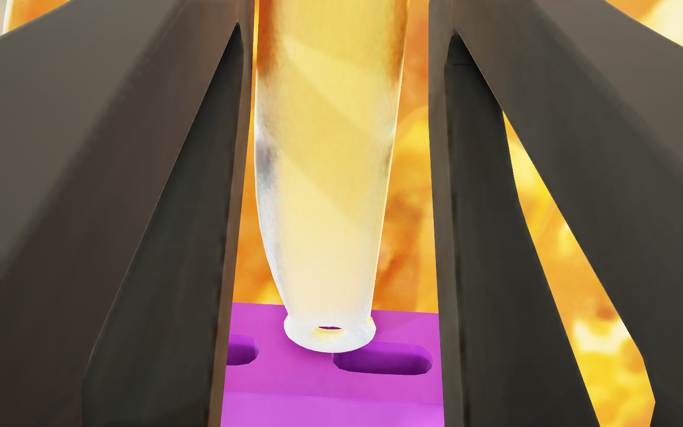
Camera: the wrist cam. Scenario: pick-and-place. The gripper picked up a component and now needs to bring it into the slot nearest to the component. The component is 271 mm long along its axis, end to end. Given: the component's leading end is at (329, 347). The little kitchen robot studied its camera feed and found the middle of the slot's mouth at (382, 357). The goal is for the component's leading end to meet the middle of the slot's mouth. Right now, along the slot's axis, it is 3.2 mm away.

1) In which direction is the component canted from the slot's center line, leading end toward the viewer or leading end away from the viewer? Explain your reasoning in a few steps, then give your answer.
If it were straight, the component would be seen about 37° from end-on
It's seen about 26° from end-on
Its tail end leans 37 - 26 = 11° toward the viewer, so its leading end points away from the viewer
=> away
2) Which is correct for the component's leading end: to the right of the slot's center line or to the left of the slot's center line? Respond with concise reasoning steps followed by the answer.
Leading end at (329, 347), slot at (382, 357)
Gap along the axis ≈ 3.2 mm
Pushed straight in, it lands at (329, 355)
Its miss has a component of 52.9 px to the left
Scale that way ≈ 3.85 px/mm
Offset = 52.9 / 3.85 = 13.7 mm
=> left
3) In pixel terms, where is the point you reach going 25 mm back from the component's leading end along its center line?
(330, 297)
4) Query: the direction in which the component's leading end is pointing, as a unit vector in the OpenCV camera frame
[-0.02, 0.63, 0.77]
